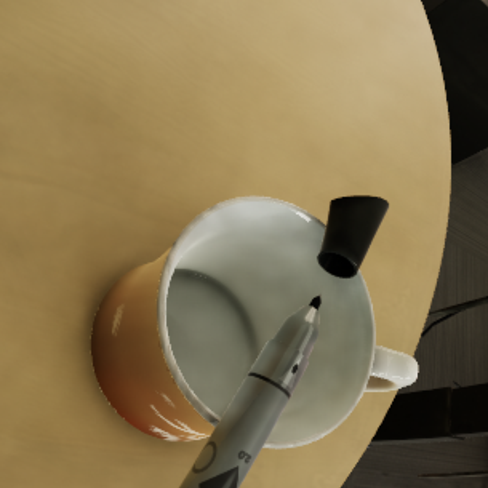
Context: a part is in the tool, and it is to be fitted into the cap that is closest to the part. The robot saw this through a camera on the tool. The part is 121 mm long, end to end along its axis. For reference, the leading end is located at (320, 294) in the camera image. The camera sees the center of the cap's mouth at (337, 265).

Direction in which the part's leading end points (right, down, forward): [0.47, -0.73, 0.51]
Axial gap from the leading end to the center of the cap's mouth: 20.1 mm
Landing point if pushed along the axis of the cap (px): (342, 250)
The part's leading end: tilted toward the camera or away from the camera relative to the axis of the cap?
Toward
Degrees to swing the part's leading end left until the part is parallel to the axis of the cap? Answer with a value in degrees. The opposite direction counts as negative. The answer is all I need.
2
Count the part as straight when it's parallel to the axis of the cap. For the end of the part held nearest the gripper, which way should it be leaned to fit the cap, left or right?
right
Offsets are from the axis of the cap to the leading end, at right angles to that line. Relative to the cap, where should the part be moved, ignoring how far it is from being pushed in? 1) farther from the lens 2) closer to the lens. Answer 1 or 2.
1
